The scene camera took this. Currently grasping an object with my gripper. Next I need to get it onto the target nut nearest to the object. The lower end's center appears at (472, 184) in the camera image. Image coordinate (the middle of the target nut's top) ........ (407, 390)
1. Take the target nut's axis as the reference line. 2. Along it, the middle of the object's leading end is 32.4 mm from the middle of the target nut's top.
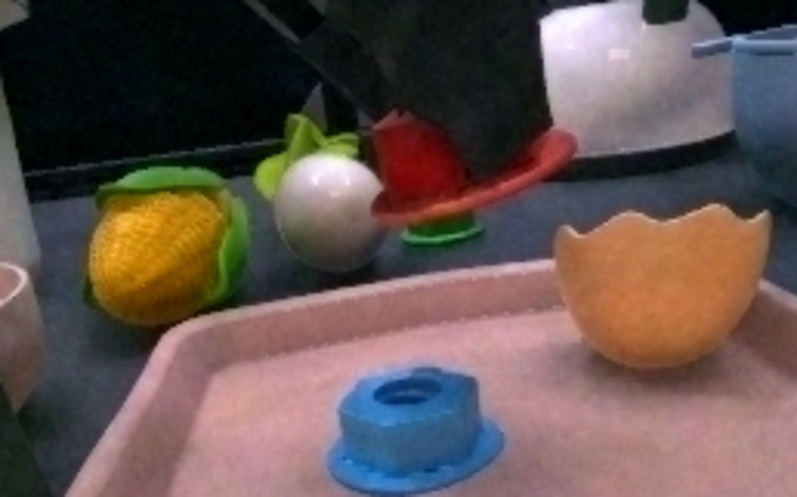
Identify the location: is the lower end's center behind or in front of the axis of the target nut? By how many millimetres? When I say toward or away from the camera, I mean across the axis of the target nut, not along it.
Behind, 4.0 mm
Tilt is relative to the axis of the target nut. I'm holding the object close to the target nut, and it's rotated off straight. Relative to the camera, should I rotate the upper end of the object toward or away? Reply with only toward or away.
away
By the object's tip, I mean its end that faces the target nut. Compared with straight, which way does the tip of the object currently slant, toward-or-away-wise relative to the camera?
Away from the camera
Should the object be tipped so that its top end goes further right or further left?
right
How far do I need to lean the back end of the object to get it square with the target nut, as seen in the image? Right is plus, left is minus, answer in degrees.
11°
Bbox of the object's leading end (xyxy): [373, 143, 578, 228]
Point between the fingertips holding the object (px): (476, 164)
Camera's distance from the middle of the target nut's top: 14.6 cm
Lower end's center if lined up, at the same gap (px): (382, 200)
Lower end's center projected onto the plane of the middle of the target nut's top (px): (485, 373)
